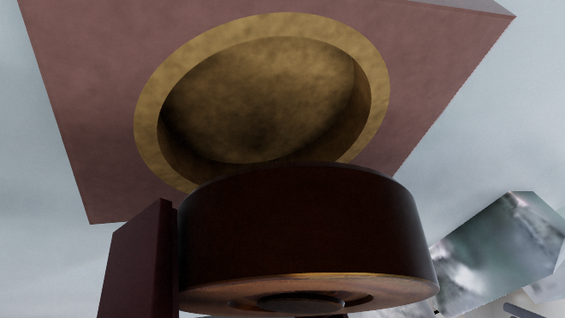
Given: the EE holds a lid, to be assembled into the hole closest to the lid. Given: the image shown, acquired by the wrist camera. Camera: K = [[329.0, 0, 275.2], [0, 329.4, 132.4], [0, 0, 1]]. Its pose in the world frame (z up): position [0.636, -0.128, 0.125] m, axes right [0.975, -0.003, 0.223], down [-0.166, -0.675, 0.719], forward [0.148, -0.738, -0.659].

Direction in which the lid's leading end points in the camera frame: [-0.03, -0.82, 0.57]
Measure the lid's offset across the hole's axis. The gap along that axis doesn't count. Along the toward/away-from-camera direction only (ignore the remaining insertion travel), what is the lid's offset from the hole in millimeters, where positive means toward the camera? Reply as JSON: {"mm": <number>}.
{"mm": -8.0}
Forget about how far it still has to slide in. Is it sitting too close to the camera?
No
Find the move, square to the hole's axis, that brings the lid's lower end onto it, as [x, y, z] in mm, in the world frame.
[-1.5, 7.8, 0.0]
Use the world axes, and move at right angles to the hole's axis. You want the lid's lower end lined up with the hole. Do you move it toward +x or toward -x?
-x
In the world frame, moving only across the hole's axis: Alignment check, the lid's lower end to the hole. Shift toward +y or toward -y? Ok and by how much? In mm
+y, 7.8 mm
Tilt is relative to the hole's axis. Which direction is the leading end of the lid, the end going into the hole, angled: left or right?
right
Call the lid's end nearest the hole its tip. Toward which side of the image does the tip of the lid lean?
Right
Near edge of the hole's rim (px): [243, 42]
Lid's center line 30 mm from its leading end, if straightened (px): [320, 303]
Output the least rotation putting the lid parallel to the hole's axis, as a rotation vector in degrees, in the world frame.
[-8, 11, 0]
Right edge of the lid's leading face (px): [406, 203]
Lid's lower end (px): [294, 213]
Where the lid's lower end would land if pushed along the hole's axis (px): [273, 143]
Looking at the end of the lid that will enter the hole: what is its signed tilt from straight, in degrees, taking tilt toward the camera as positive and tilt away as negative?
6°
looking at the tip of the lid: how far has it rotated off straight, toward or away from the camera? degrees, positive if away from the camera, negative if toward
-6°
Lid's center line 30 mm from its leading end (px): [300, 308]
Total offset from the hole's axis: 8.0 mm
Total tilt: 14°
